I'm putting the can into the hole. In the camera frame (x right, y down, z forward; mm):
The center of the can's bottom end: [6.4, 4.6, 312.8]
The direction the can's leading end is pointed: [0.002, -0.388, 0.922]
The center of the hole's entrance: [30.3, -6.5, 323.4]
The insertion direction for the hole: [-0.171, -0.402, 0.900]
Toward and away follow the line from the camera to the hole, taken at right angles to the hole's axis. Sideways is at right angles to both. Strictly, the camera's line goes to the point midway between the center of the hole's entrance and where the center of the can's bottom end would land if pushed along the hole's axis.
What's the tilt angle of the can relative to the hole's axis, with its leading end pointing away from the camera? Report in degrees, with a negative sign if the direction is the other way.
6

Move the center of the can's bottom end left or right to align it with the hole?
right

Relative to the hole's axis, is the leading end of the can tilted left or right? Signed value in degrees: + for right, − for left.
8
